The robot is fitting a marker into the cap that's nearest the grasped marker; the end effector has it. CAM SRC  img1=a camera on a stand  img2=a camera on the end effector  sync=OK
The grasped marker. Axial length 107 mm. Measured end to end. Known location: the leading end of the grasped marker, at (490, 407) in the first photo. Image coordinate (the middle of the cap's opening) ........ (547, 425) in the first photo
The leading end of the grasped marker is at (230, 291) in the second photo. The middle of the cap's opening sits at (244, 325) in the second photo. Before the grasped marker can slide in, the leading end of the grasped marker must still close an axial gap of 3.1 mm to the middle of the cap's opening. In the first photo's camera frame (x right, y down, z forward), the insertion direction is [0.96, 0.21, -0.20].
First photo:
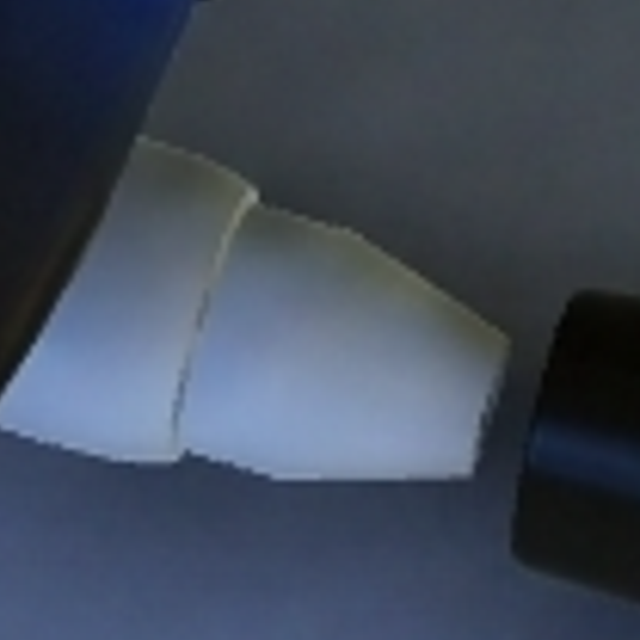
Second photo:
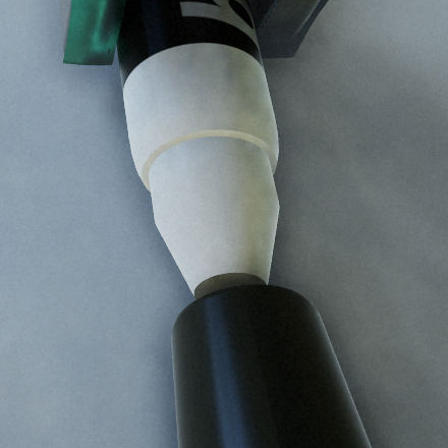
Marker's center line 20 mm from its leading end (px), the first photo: (148, 305)
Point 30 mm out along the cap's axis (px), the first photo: (37, 306)
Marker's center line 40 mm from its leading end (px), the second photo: (181, 22)
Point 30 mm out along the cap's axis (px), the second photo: (198, 121)
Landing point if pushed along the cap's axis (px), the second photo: (235, 315)
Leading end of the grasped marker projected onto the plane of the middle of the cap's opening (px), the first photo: (543, 419)
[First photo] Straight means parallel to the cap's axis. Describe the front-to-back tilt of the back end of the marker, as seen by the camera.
Leaning toward the camera
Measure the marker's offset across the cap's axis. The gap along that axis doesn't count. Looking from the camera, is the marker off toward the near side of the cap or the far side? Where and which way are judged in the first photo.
Near side
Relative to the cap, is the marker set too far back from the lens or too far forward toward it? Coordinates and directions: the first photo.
Too far forward toward the lens, 2.4 mm.
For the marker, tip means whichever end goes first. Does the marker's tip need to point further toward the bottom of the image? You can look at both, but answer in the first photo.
No
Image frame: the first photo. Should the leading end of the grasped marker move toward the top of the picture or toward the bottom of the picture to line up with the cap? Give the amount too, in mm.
Down, 0.3 mm
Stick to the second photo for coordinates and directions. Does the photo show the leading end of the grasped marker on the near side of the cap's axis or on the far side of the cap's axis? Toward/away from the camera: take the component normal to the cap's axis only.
Near side
